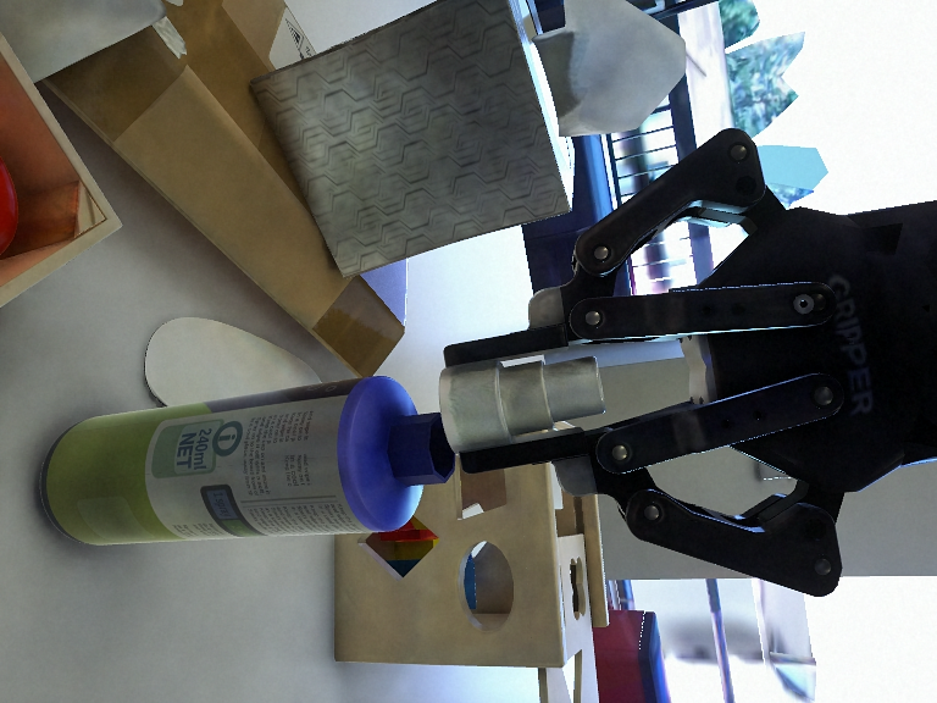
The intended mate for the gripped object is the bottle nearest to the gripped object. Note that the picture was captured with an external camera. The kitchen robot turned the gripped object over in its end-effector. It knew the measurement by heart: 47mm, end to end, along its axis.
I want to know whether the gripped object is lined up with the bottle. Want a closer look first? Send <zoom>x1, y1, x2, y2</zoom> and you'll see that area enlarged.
<zoom>330, 190, 650, 510</zoom>
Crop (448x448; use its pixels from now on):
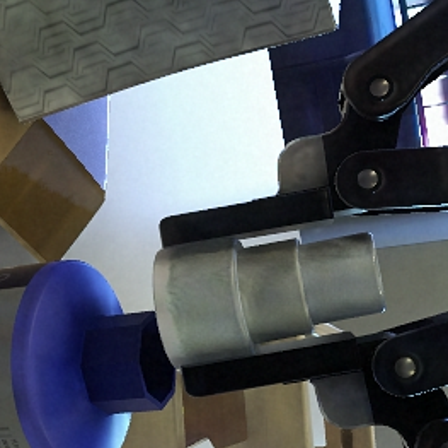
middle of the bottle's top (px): x=158, y=360
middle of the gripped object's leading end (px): x=170, y=309
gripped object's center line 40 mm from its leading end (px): x=347, y=279
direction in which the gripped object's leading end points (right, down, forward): [-0.96, 0.18, 0.20]
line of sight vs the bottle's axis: 66°
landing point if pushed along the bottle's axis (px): x=149, y=312
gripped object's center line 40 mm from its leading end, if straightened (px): x=345, y=288
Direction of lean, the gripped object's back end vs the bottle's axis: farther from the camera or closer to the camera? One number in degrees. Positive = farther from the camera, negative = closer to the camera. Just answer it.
9
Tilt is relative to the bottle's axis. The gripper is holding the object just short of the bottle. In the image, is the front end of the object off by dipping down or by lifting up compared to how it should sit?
down
